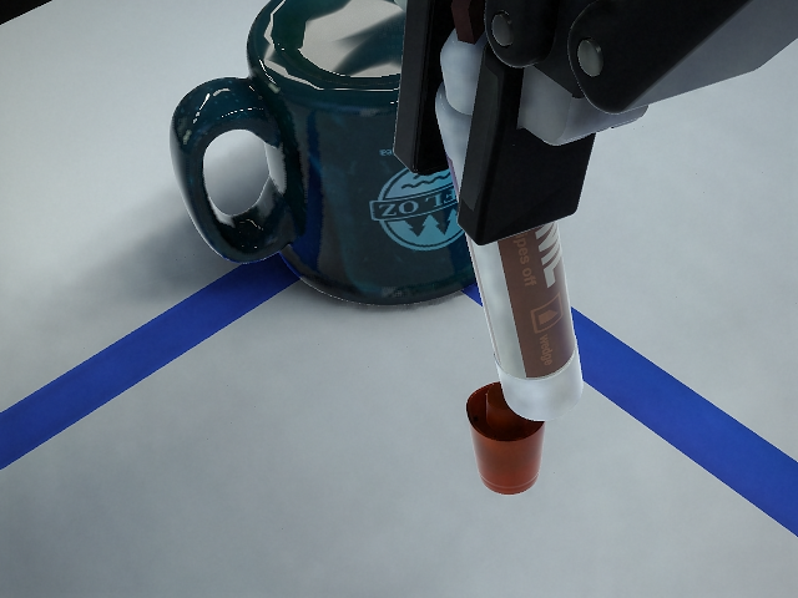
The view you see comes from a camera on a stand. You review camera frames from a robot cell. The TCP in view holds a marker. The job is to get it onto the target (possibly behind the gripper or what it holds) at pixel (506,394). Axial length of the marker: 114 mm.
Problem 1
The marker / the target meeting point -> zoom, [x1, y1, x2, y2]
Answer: [470, 310, 640, 480]
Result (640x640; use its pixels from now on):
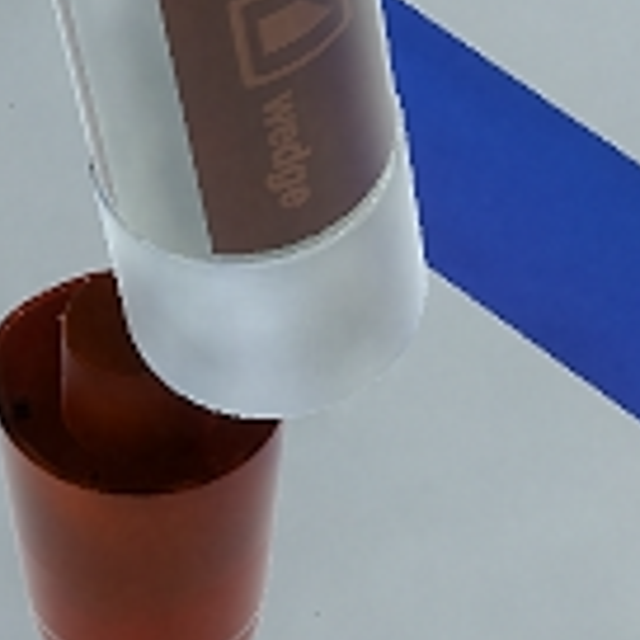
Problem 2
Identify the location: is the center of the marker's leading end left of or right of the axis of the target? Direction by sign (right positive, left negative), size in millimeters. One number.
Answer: 8.2
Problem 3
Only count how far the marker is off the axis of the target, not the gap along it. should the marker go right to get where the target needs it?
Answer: no
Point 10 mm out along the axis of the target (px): (133, 208)
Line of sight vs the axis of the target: 41 deg
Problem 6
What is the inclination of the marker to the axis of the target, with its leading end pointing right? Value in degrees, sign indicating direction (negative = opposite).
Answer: 6
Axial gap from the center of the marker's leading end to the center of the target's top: 5.1 mm
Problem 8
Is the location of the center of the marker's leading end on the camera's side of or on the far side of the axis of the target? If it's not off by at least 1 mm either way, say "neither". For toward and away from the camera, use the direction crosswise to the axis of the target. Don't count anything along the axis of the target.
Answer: Camera's side
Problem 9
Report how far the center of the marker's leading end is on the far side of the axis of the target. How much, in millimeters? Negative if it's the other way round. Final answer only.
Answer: -2.3
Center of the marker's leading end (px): (275, 291)
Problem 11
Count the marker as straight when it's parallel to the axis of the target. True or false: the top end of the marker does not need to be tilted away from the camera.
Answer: False
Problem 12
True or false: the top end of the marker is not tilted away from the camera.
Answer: True
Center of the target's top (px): (137, 319)
